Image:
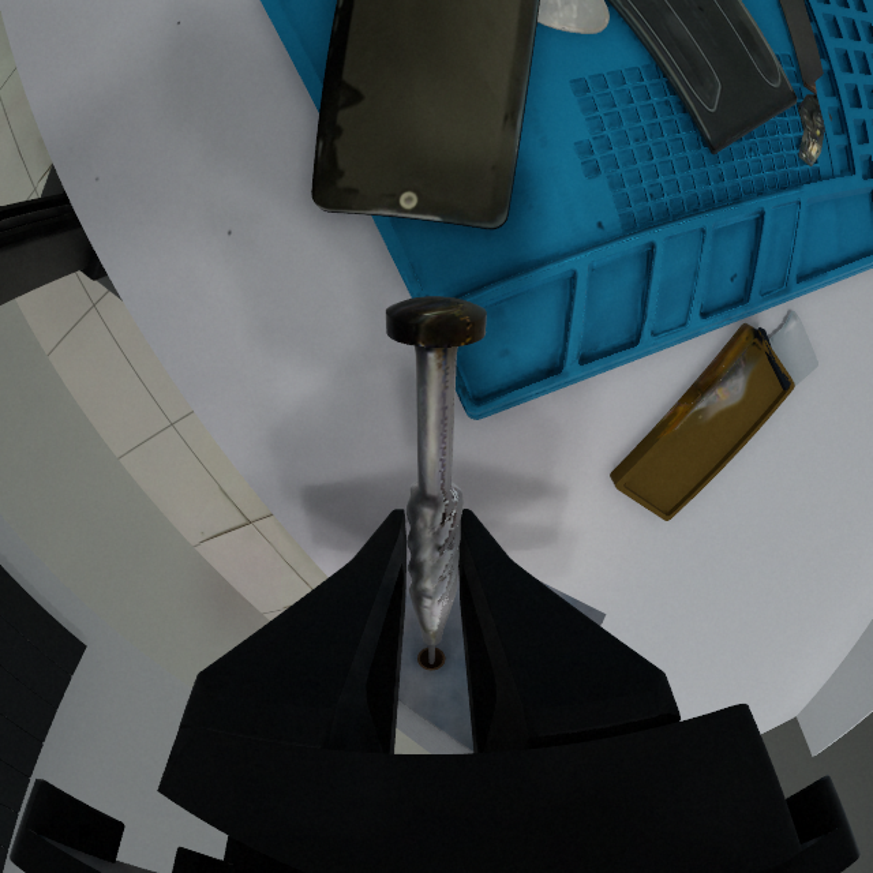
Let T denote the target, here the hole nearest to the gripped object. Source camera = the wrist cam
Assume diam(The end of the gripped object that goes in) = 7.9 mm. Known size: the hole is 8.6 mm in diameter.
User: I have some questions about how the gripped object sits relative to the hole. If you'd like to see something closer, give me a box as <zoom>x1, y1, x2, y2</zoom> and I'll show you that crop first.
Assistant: <zoom>360, 570, 500, 710</zoom>
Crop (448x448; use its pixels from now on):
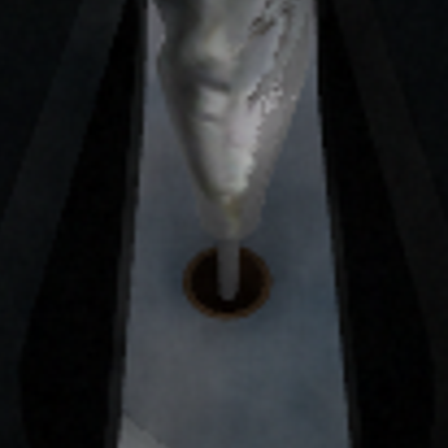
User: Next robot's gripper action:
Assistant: Shift the gripped object 1.8 mm away from the camera. Then slide it straight in.
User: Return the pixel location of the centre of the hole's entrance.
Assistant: (227, 281)
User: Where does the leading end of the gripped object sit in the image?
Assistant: (228, 292)
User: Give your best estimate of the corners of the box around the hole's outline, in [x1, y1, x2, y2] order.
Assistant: [190, 251, 263, 312]
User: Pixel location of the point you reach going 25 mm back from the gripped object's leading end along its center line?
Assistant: (229, 181)
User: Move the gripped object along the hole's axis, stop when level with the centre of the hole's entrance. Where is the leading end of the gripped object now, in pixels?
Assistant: (228, 295)
